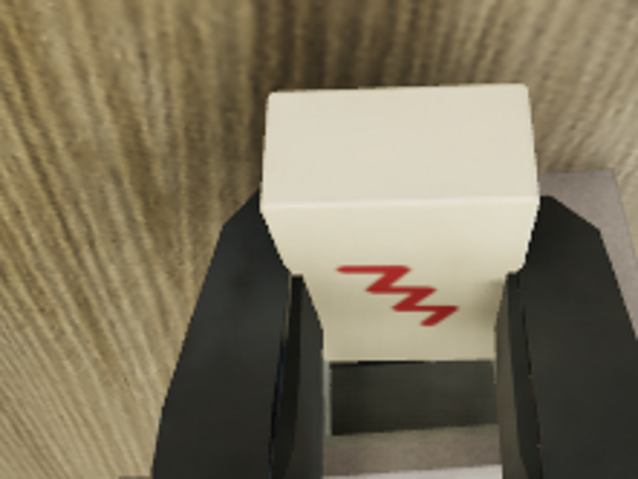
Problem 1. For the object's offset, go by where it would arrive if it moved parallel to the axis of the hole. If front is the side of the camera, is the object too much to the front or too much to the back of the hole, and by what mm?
Too much to the back, 7.7 mm.
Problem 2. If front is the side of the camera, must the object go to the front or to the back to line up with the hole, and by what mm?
To the front, 7.7 mm.
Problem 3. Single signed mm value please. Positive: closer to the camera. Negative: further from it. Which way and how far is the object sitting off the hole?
-7.7
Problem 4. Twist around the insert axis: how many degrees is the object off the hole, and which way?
3°, clockwise
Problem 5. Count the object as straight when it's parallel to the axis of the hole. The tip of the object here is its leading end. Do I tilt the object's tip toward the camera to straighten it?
Yes.
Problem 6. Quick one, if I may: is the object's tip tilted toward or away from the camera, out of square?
Away
